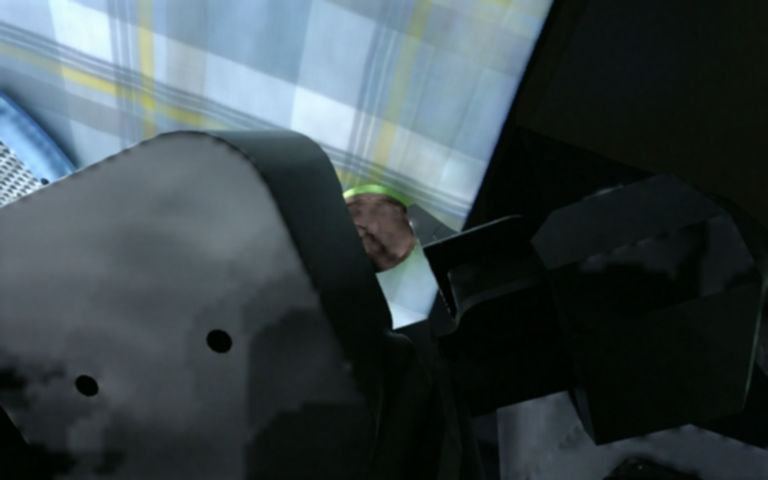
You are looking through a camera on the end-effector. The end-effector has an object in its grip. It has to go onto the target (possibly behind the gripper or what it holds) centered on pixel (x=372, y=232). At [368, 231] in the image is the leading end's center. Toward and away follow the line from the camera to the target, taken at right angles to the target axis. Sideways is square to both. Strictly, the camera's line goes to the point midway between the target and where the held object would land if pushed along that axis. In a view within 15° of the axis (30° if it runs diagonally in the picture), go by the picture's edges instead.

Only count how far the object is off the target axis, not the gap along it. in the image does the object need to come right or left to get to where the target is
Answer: right

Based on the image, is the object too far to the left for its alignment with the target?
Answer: Yes

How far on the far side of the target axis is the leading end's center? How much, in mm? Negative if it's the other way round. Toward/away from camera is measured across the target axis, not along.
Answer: -3.7

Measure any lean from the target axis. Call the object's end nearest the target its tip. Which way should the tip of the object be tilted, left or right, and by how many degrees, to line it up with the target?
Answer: Right, 10.7 degrees

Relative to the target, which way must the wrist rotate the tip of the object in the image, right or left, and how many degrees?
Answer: Right, 10.7 degrees
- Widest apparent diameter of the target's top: 92 px
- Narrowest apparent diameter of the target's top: 77 px
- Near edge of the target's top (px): [388, 194]
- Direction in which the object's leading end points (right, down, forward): [-0.01, -0.53, 0.85]
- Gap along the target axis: 6.2 mm
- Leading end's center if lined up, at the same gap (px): [369, 239]
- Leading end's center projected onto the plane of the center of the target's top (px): [371, 225]
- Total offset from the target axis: 4.1 mm
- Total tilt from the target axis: 11.2 deg
